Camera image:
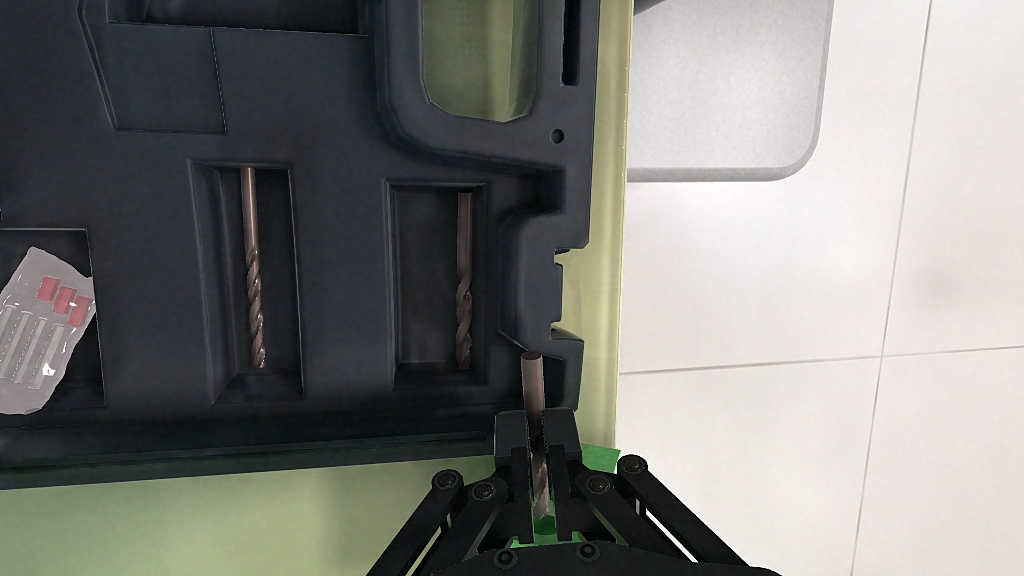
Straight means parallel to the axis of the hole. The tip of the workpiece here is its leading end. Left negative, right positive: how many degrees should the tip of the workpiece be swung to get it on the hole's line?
-5°
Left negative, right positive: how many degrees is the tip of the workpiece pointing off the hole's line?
5°
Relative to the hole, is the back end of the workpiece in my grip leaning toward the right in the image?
No
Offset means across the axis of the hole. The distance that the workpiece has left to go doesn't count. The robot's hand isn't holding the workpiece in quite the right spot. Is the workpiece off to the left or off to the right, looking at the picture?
It's off to the left.
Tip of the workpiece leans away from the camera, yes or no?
Yes
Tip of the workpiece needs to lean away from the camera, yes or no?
No
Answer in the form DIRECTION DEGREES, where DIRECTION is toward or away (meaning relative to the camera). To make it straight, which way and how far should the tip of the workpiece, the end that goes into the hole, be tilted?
toward 9
